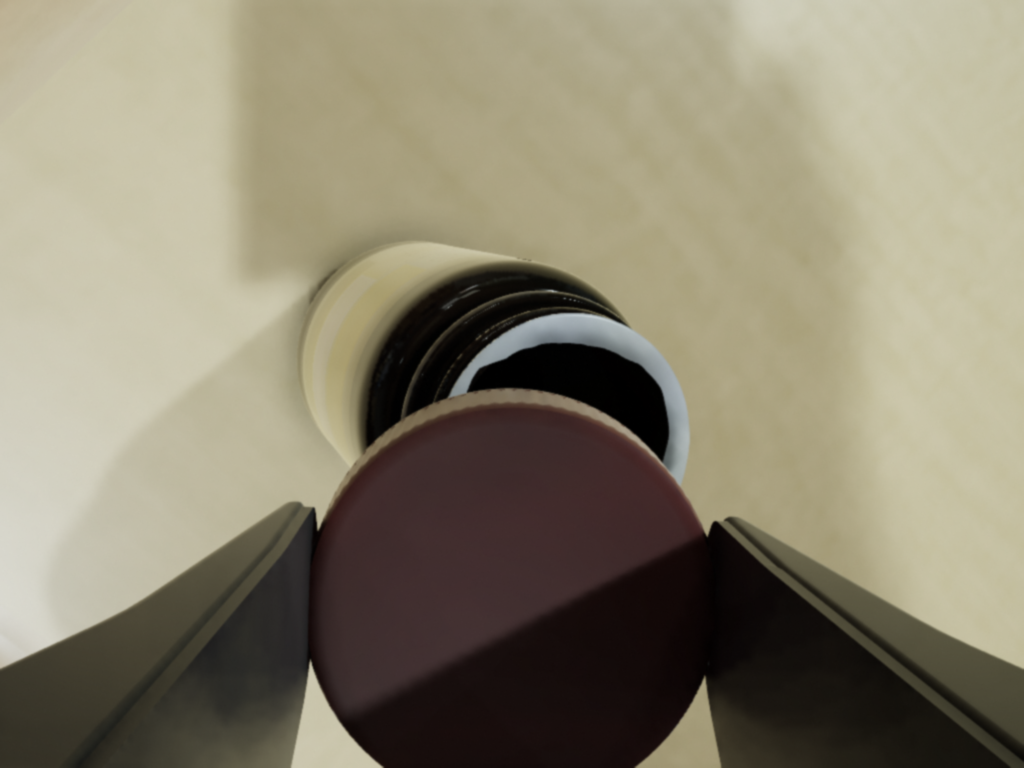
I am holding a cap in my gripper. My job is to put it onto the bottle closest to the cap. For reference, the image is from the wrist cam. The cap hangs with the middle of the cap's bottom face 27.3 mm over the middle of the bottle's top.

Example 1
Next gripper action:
Swing the cap's tail end 16° right and 5° down in the image, pivoting on its leading end. Shift the cap 17.6 mm right and 6.7 mm up in the image. Then guide it straight on.
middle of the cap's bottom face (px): [508, 580]
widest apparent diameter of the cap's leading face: 386 px
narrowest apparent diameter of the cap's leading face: 375 px
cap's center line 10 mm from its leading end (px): [512, 607]
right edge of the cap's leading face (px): [699, 573]
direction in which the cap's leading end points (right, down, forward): [-0.04, -0.09, 0.99]
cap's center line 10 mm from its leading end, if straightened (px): [541, 613]
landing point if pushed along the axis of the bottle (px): [440, 510]
